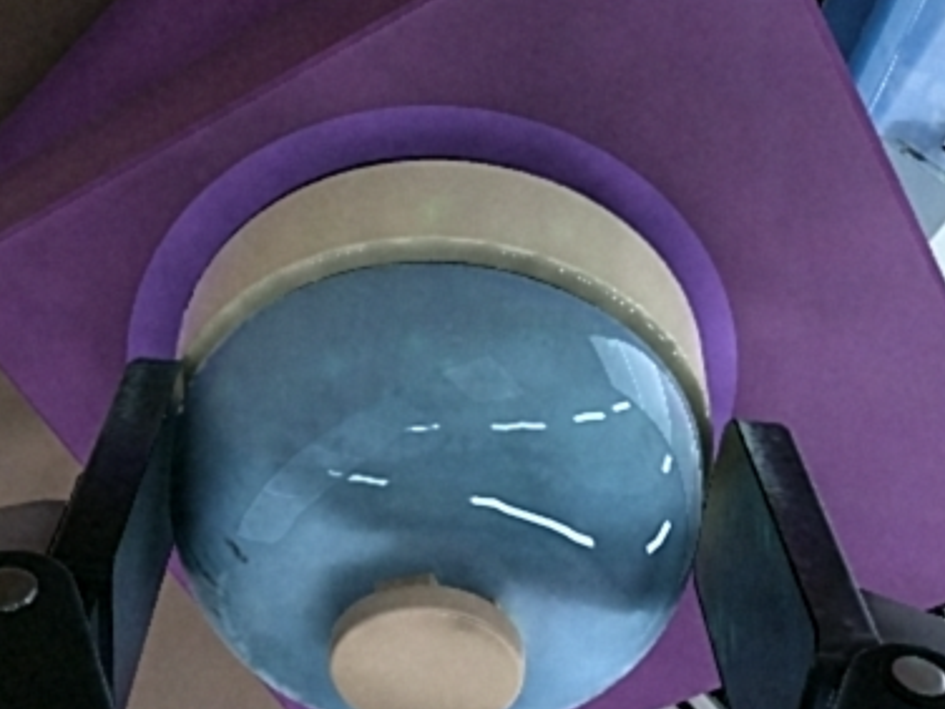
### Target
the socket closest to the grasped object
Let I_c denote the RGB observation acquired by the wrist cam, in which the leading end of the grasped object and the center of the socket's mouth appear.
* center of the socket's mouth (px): (428, 388)
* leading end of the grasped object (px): (437, 381)
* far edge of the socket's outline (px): (429, 584)
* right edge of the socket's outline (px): (685, 389)
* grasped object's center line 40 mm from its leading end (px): (427, 633)
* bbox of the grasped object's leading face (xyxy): [180, 160, 701, 560]
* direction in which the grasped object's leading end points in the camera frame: [0.07, -0.55, 0.83]
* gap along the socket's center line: 4.9 mm
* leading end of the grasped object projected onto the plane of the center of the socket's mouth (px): (436, 361)
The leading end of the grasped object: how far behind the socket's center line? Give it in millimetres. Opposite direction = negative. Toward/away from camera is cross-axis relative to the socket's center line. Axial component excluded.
-4.4
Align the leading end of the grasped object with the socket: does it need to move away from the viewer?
yes
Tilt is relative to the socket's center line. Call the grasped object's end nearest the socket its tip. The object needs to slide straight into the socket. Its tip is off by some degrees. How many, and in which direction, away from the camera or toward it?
7 degrees, toward the camera.
